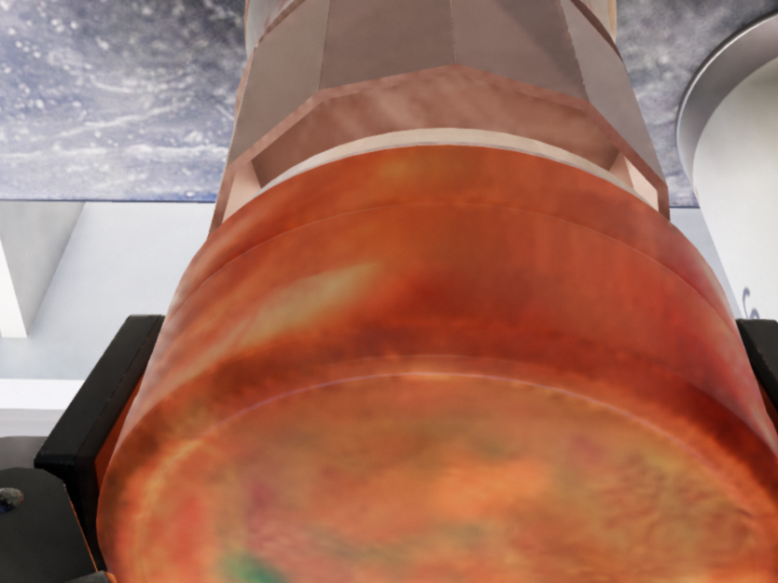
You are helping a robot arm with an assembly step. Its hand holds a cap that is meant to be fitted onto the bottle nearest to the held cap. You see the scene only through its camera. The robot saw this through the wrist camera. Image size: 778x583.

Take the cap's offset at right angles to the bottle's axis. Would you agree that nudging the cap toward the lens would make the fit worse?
No
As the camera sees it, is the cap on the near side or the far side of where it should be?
the far side
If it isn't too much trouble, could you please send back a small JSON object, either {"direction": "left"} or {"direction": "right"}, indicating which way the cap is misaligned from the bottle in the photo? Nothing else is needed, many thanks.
{"direction": "right"}
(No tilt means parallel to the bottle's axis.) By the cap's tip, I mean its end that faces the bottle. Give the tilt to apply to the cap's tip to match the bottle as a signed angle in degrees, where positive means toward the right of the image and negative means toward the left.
-2°
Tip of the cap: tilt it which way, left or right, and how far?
2° to the left
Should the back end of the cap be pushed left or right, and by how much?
Right, 2°
